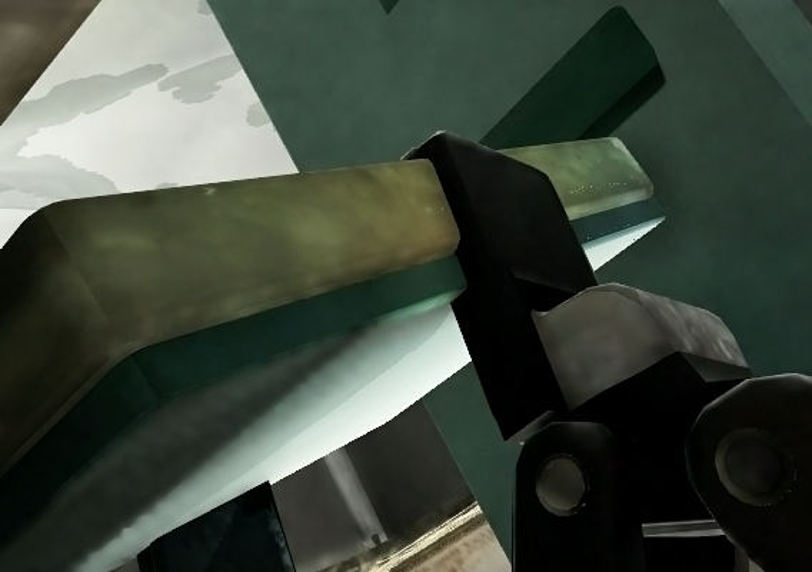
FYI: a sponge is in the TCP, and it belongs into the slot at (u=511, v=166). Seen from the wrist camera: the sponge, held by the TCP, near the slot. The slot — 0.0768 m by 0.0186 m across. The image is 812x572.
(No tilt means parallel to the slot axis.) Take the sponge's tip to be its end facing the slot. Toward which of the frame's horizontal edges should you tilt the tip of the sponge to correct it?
Toward the bottom edge
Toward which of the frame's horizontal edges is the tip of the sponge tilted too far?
Toward the top edge
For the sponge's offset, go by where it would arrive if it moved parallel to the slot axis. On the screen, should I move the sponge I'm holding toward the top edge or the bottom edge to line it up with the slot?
top
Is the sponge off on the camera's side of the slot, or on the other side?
the camera's side
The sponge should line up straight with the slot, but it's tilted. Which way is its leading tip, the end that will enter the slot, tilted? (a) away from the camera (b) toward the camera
a
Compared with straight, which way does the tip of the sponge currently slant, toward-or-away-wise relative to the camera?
Away from the camera
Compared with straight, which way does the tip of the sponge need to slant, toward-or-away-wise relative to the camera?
Toward the camera
